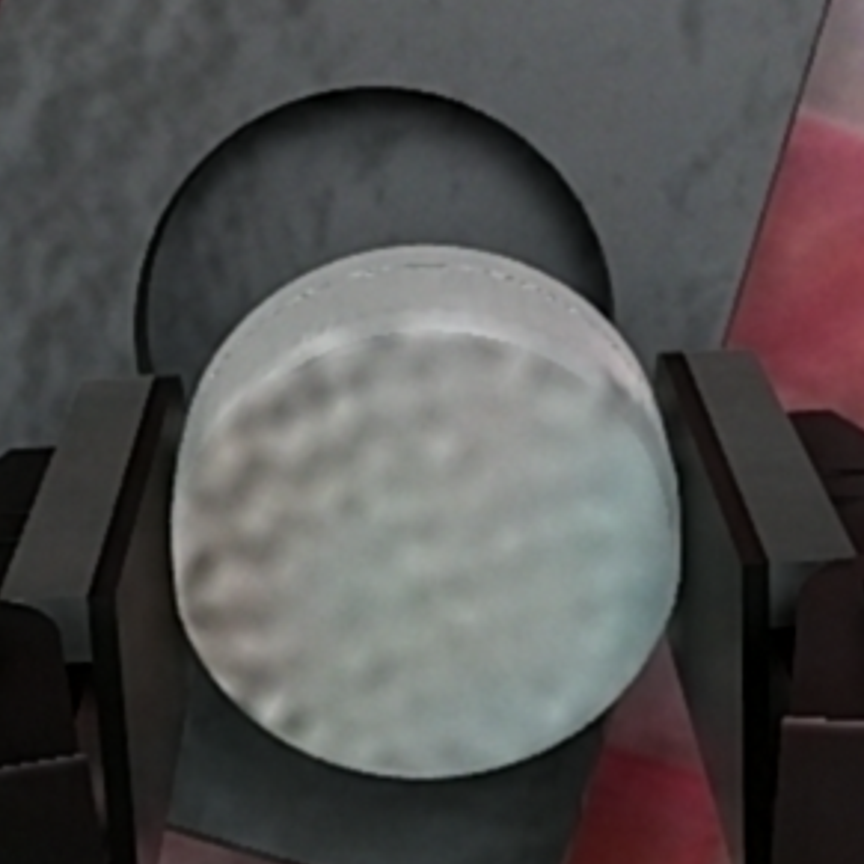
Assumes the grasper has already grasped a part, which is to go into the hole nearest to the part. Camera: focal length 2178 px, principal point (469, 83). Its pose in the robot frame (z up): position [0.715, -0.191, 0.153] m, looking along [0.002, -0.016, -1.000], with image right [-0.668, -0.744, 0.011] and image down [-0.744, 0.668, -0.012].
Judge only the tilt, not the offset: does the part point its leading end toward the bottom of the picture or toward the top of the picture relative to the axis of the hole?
up

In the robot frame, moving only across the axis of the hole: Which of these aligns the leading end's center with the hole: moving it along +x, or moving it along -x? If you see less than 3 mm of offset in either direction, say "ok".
+x

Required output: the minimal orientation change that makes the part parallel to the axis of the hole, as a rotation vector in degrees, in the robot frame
[10, 13, 0]

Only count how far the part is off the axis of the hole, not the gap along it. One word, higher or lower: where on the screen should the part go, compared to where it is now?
higher

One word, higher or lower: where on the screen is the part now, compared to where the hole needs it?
lower

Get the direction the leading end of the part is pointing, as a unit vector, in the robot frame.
[0.22, -0.16, -0.96]

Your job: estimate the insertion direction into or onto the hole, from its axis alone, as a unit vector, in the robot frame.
[0.00, 0.00, -1.00]

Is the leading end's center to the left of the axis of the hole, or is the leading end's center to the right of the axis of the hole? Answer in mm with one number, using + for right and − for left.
4.3

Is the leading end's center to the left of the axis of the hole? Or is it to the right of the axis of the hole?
right

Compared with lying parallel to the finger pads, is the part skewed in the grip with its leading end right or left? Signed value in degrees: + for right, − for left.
0

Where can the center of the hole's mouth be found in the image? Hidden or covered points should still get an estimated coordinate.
(374, 326)

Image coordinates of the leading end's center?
(424, 472)

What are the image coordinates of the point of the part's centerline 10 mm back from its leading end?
(426, 535)

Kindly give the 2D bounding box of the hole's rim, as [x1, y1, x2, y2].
[133, 86, 615, 568]

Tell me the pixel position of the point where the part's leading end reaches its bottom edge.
(422, 687)

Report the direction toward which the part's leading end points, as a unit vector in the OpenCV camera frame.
[-0.04, -0.27, 0.96]

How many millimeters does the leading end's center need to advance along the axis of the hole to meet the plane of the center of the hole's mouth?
Hard to tell when looking along the axis: roughly 14 to 34 mm. A look from the side would settle it.

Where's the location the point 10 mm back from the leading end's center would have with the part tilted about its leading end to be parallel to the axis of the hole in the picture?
(422, 496)

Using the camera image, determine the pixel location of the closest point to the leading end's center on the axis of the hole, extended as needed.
(366, 354)

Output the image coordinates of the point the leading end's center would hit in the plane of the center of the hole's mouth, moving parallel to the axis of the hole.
(426, 431)
